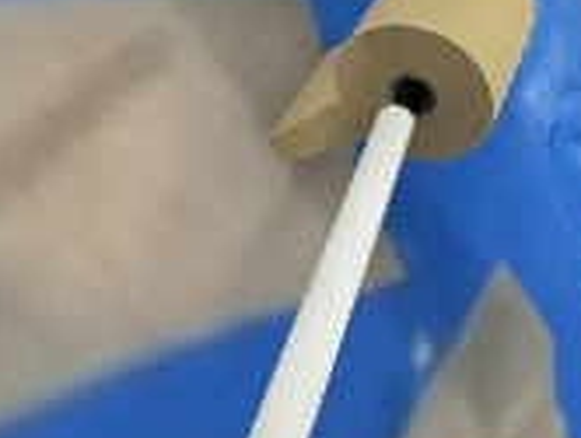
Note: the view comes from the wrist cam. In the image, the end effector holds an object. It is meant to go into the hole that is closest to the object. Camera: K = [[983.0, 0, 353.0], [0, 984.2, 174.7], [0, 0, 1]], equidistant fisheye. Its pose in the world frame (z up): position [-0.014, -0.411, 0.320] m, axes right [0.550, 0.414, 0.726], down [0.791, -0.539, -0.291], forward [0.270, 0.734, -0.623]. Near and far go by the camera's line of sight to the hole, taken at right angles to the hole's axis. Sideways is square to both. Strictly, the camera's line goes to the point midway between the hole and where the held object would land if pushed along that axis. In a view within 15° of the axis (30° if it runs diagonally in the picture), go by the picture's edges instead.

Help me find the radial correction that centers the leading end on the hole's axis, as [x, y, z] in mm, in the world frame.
[1.6, 0.2, -1.3]
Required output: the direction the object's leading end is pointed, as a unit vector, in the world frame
[-0.13, 0.98, -0.14]
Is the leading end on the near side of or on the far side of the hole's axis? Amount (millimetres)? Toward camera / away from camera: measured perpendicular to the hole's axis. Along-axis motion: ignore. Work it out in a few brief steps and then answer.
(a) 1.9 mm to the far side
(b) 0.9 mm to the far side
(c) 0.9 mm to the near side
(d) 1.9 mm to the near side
Leading end at (397, 117), hole at (412, 95)
Gap along the axis ≈ 9.6 mm
Pushed straight in, it lands at (413, 87)
Its miss has a component of 7.9 px to the near side
Scale that way ≈ 4.15 px/mm
Offset = 7.9 / 4.15 = 1.9 mm
Answer: d
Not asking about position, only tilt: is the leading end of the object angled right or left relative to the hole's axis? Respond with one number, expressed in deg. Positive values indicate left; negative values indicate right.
5
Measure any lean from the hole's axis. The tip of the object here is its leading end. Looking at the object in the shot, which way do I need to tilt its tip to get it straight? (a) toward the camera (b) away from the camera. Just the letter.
a
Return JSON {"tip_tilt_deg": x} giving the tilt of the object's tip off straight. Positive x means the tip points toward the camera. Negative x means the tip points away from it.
{"tip_tilt_deg": -7}
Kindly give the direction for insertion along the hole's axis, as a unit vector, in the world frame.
[-0.12, 0.99, 0.00]
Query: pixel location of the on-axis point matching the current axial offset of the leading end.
(396, 126)
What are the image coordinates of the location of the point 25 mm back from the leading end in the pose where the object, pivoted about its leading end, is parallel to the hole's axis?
(347, 209)
